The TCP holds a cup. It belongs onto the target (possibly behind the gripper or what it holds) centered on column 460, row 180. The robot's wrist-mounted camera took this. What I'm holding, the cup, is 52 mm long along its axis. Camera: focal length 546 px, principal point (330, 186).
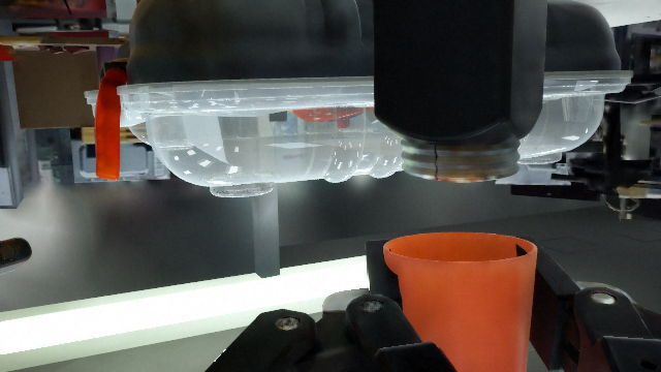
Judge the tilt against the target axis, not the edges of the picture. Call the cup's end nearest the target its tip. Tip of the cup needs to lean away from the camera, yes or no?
No
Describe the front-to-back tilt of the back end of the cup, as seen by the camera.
Leaning toward the camera
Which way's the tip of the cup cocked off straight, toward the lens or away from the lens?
Away
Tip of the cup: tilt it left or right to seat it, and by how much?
Right by 2.6°
